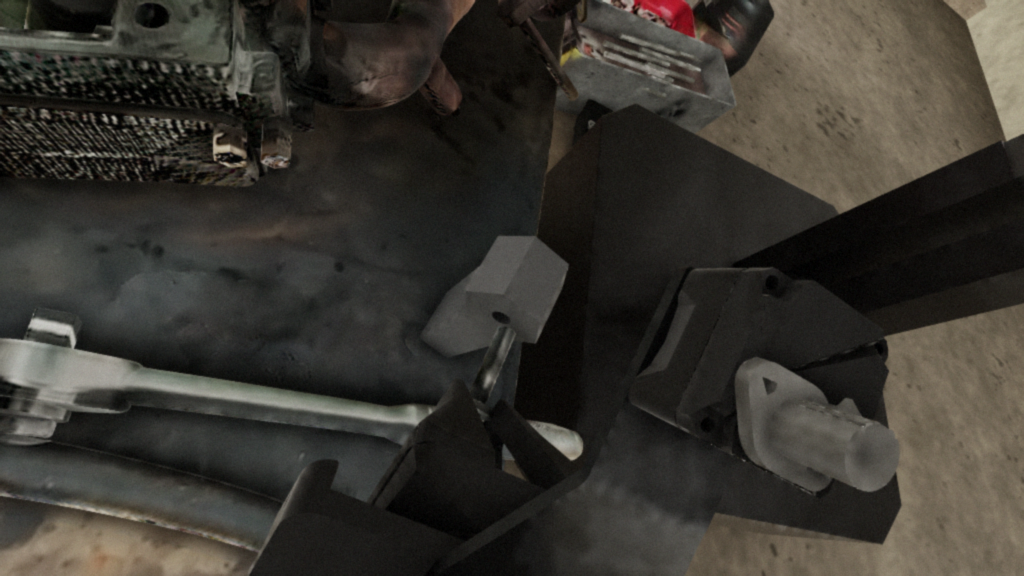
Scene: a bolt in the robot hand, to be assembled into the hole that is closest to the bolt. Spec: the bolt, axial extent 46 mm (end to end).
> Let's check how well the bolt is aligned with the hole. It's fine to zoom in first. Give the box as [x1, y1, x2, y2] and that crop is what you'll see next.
[430, 270, 540, 380]
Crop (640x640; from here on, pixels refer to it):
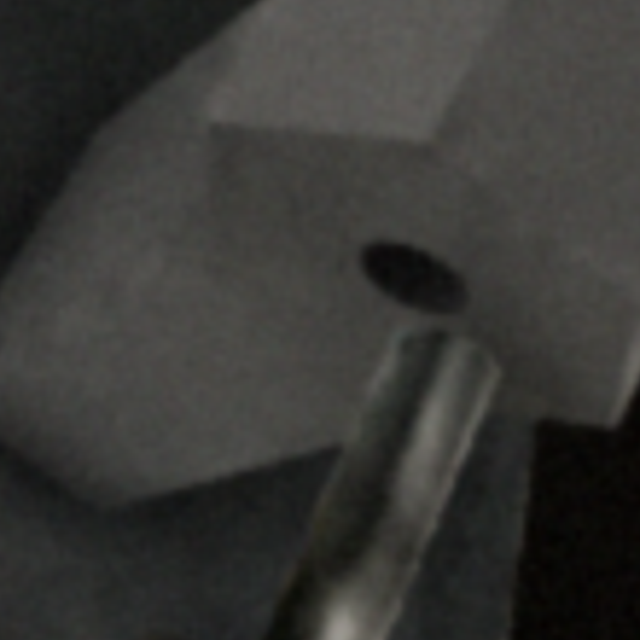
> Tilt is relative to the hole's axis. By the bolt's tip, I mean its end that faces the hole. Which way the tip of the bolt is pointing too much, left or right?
It points too much to the left.
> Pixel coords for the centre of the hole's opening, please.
[414, 278]
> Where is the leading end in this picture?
[449, 350]
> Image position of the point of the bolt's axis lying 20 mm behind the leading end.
[339, 601]
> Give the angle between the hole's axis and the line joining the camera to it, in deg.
63°
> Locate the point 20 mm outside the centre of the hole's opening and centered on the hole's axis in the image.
[291, 508]
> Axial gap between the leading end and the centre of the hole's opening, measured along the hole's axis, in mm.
4.0 mm
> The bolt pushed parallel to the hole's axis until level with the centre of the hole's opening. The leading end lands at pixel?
[472, 305]
